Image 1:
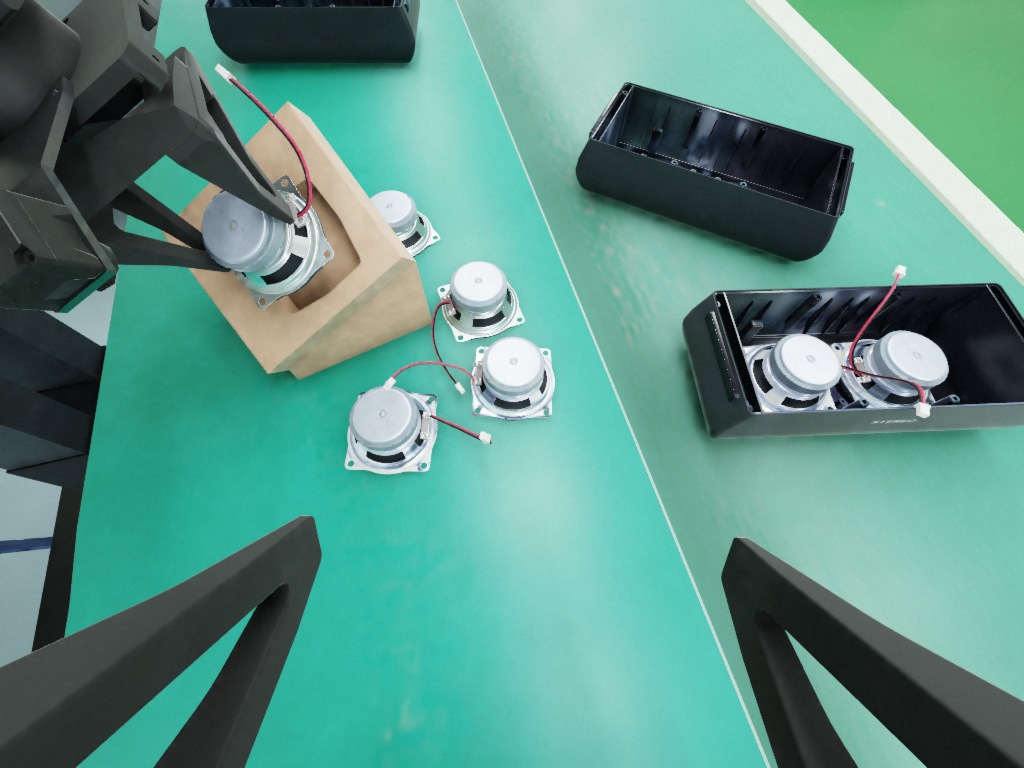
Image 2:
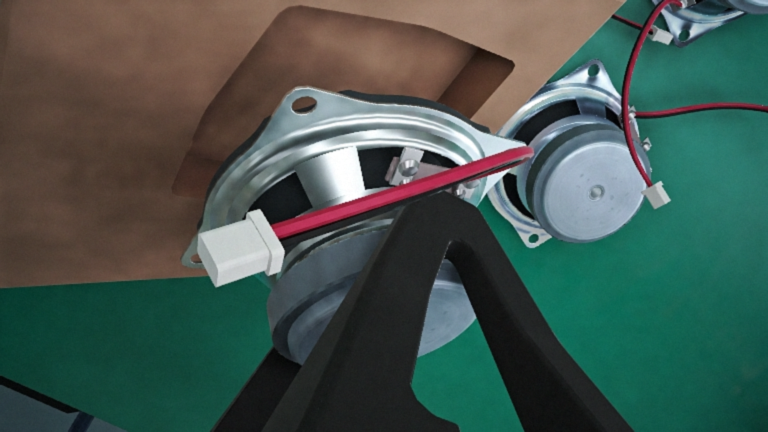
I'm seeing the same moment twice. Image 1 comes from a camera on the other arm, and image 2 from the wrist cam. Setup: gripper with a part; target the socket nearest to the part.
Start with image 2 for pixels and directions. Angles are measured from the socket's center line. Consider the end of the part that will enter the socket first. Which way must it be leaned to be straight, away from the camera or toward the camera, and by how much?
Toward the camera, 6°
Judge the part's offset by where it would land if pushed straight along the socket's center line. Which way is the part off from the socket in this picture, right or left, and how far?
Left, 3.4 mm
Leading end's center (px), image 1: (277, 244)
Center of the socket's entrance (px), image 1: (299, 248)
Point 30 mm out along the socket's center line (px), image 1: (268, 240)
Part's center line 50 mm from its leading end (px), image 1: (210, 216)
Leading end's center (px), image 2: (350, 195)
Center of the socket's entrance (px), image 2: (342, 129)
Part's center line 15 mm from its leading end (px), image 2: (365, 249)
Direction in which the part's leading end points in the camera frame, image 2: [-0.25, -0.82, 0.52]
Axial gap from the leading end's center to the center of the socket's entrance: 17.4 mm
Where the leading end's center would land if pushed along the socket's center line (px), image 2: (329, 136)
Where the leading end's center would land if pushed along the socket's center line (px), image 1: (294, 248)
